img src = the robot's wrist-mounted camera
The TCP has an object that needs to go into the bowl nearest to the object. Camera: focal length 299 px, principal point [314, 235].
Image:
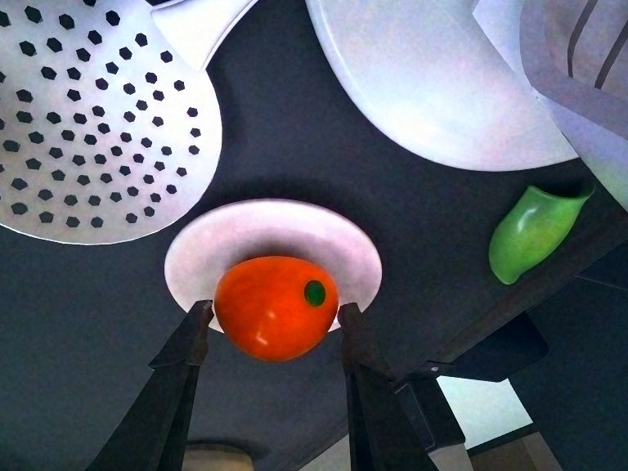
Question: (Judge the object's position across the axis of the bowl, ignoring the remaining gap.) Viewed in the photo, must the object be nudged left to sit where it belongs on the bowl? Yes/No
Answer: Yes

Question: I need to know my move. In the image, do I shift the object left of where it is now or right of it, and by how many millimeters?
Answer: Left of it, 0.7 mm

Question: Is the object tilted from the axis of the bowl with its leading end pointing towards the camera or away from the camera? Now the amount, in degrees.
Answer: away, 1°

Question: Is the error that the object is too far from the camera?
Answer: Yes

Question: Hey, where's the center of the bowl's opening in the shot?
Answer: [276, 289]

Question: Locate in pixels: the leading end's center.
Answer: [277, 298]

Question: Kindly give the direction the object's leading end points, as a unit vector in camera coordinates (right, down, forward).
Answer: [-0.05, -0.65, 0.76]

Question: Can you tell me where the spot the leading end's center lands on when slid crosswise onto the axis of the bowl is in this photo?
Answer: [276, 294]

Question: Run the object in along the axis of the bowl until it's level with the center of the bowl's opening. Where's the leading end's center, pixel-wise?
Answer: [277, 293]
